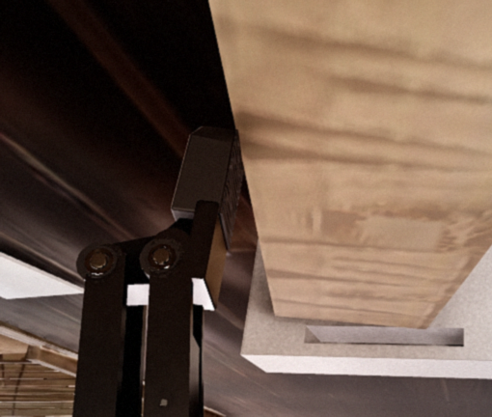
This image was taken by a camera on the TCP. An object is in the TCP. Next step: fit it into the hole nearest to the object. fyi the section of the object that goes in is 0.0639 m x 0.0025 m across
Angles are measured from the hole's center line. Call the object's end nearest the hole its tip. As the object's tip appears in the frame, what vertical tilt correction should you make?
Tip tilted down
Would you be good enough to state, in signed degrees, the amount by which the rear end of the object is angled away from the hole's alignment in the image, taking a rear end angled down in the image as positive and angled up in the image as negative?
+3°
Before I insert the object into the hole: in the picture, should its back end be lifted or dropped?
Lifted
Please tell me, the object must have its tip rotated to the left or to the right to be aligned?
To the right.
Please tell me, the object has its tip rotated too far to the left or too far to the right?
Too far to the left.
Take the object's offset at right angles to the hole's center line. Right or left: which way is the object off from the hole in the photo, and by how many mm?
Left, 11.7 mm
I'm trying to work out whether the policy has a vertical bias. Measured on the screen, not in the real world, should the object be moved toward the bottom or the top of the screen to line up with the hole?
Bottom
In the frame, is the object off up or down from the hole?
up
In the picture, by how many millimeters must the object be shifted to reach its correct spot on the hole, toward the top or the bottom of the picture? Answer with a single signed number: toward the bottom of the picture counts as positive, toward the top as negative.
+4.6 mm
